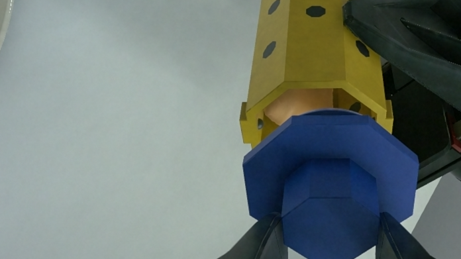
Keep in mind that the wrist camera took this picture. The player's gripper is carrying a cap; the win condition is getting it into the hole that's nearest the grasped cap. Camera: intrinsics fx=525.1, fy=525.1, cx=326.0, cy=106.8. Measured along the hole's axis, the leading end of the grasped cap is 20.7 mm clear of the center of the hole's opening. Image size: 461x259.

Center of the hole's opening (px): (316, 131)
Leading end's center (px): (330, 155)
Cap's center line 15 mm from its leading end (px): (330, 191)
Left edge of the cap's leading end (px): (269, 154)
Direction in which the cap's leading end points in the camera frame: [0.01, -0.59, 0.81]
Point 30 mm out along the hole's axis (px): (315, 206)
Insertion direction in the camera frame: [-0.01, -0.71, 0.71]
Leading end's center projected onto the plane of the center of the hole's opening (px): (329, 105)
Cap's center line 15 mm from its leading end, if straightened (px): (331, 197)
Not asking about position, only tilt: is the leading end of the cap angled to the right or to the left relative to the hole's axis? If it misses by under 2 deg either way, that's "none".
none
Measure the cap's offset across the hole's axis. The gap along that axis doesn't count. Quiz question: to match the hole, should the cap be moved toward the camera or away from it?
Away from it
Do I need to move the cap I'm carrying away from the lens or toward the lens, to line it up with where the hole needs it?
I need to move it away from the lens.
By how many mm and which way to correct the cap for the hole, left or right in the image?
4.5 mm left
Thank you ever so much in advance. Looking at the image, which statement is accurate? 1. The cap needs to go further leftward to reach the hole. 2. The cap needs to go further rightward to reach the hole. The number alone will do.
1
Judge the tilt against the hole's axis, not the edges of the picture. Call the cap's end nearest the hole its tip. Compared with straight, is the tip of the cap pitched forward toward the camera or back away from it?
The tip is pitched back away from the camera.
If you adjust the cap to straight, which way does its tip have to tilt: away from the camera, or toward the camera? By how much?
Toward the camera, 9.2 degrees
